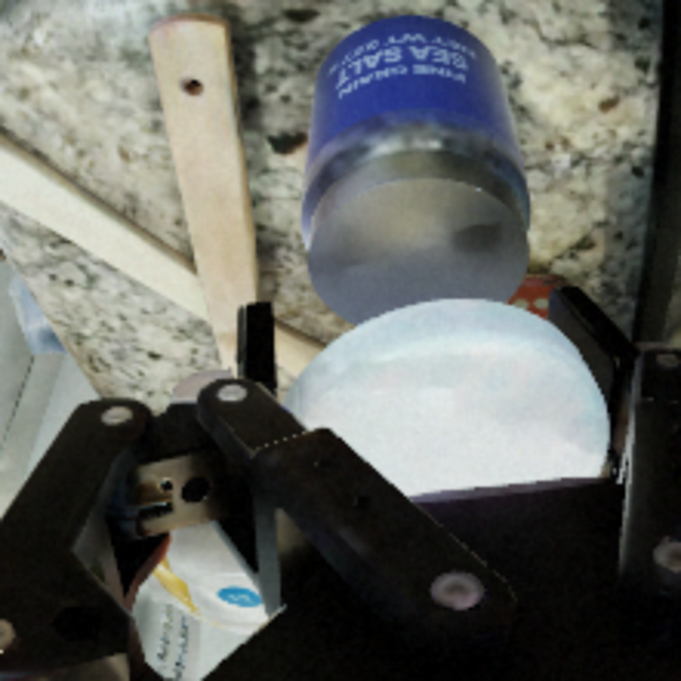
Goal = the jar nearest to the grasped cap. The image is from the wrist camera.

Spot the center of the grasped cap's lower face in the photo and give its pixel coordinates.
[436, 441]
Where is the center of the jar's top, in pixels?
[419, 267]
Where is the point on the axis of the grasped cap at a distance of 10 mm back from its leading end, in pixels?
[446, 475]
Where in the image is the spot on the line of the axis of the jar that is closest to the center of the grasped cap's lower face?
[429, 465]
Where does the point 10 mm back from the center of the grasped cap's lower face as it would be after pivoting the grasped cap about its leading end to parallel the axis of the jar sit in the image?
[438, 485]
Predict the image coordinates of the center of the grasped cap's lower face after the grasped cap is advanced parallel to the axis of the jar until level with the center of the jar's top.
[423, 240]
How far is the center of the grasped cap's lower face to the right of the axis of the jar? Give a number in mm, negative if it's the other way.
2
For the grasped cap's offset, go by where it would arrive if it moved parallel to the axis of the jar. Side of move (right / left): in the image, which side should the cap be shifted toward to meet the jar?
Left
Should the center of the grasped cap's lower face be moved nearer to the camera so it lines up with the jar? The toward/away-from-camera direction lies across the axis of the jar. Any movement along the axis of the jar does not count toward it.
No
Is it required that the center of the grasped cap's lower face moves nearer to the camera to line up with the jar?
No
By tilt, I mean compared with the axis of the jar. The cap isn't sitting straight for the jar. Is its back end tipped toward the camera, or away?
Toward
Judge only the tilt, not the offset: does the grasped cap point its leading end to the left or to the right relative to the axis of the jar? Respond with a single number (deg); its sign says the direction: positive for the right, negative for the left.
-9
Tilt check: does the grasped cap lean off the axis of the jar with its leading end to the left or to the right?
Left
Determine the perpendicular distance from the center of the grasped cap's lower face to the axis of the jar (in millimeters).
10
